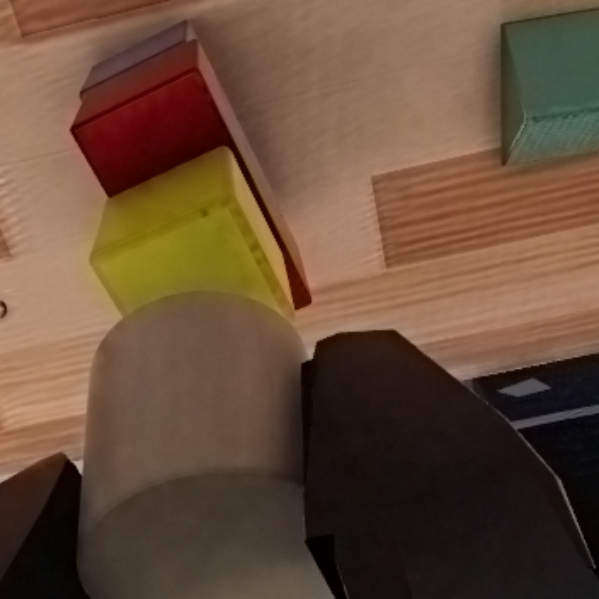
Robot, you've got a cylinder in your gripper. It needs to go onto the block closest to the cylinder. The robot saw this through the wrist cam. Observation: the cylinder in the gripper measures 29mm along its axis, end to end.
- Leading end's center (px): (200, 377)
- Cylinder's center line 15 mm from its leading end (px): (208, 463)
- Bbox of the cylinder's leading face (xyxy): [89, 287, 308, 455]
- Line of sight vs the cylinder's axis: 42°
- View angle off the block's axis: 30°
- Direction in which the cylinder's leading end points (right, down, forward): [-0.08, -0.54, 0.84]

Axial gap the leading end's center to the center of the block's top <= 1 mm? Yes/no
No
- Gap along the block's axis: 39.3 mm
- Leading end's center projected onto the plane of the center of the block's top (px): (201, 247)

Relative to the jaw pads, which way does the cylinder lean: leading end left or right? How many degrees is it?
0°

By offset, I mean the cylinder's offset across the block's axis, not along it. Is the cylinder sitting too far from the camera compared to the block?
No

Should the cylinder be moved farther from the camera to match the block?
Yes

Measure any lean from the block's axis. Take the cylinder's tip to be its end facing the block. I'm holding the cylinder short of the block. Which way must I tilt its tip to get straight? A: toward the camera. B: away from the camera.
B

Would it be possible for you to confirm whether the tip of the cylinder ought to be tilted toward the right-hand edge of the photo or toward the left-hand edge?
It ought to be tilted toward the right-hand edge.

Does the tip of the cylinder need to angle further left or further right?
Further right
